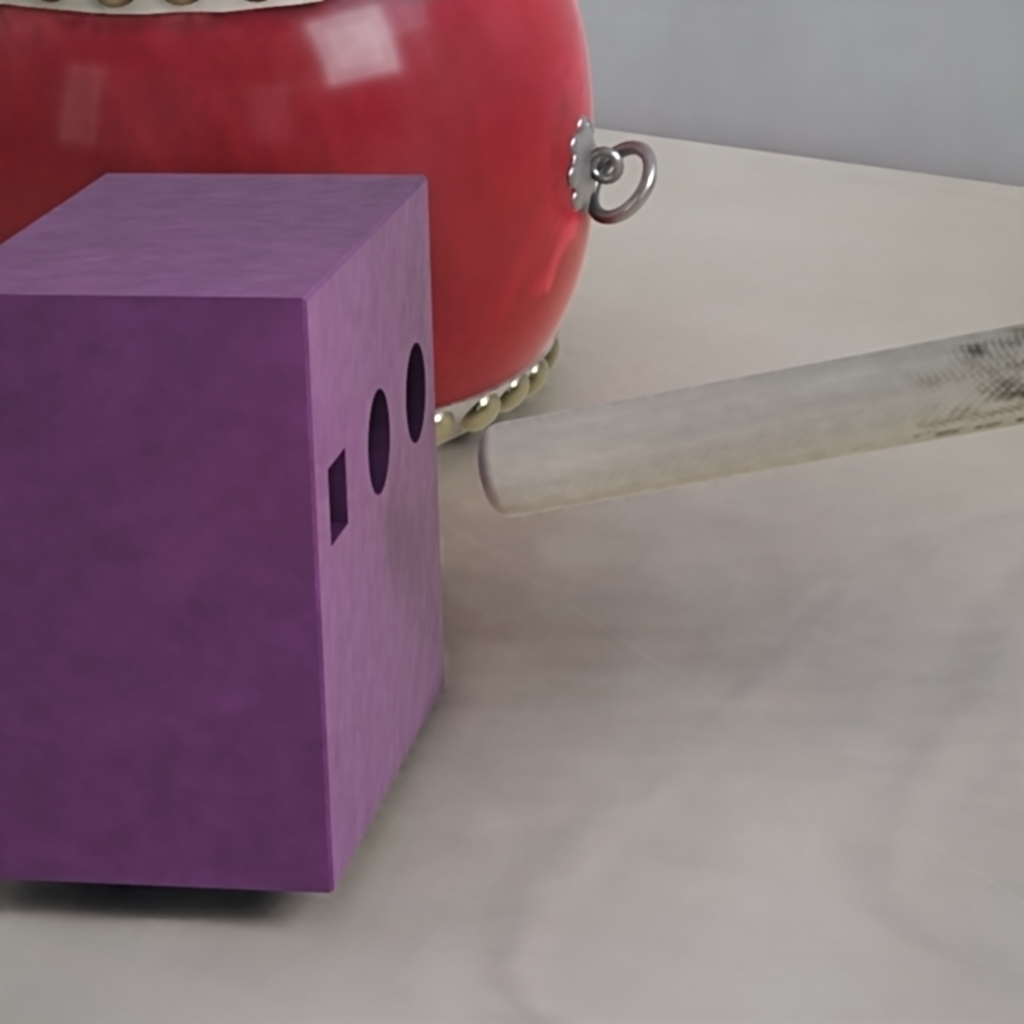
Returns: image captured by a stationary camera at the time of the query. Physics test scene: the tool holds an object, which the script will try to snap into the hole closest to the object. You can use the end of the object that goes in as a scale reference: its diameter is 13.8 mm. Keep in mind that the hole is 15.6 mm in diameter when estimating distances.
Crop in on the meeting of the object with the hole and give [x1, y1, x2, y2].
[230, 200, 830, 800]
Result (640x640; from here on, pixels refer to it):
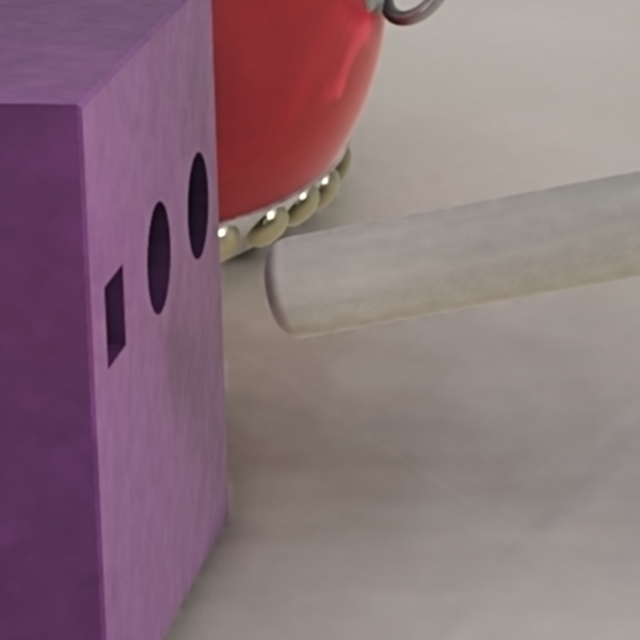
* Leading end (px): (274,291)
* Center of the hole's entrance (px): (159,258)
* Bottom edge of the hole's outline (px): (158,314)
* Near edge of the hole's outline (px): (147,257)
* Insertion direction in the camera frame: [-0.99, -0.02, 0.16]
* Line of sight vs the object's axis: 74 degrees
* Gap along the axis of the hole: 16.9 mm
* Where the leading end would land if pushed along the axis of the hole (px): (152,288)

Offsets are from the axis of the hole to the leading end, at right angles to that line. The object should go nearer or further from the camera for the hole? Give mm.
Further, 3.9 mm.

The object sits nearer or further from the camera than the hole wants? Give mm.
Nearer, 3.9 mm.

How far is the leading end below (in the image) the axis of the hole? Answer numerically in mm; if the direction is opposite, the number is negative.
4.2

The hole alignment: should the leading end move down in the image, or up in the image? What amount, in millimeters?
4.2 mm up

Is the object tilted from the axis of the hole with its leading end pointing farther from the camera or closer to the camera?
Farther

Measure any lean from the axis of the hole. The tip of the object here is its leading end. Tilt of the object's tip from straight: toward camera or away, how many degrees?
Away, 6°
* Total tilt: 13 degrees
